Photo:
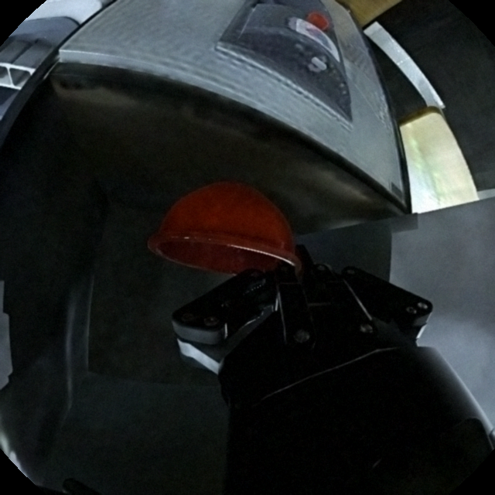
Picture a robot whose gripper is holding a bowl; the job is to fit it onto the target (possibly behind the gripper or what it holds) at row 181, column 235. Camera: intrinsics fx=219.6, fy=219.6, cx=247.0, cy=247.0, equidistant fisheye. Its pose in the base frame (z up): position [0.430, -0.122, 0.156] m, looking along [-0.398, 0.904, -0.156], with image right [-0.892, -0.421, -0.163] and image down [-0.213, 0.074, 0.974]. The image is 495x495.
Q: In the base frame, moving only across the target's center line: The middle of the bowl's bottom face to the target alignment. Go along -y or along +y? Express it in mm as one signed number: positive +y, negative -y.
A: 2.3
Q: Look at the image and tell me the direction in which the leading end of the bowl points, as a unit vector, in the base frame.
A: [-0.01, 0.11, -0.99]
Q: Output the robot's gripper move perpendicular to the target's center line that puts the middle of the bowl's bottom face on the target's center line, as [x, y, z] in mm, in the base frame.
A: [0.6, 2.3, 0.0]
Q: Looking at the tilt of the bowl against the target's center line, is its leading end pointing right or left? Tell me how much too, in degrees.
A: left, 1.1°
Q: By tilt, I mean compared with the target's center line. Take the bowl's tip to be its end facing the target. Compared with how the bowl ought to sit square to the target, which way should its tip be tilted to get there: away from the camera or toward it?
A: Toward it
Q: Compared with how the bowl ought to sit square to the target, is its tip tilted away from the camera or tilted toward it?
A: Away from the camera
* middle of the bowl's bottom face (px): (234, 197)
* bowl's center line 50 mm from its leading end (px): (223, 259)
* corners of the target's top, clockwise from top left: (46, 73), (407, 214), (307, 234), (93, 174)
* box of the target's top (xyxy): [46, 73, 407, 234]
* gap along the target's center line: 14.7 mm
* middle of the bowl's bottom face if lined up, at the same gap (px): (232, 197)
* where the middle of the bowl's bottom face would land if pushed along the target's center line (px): (237, 180)
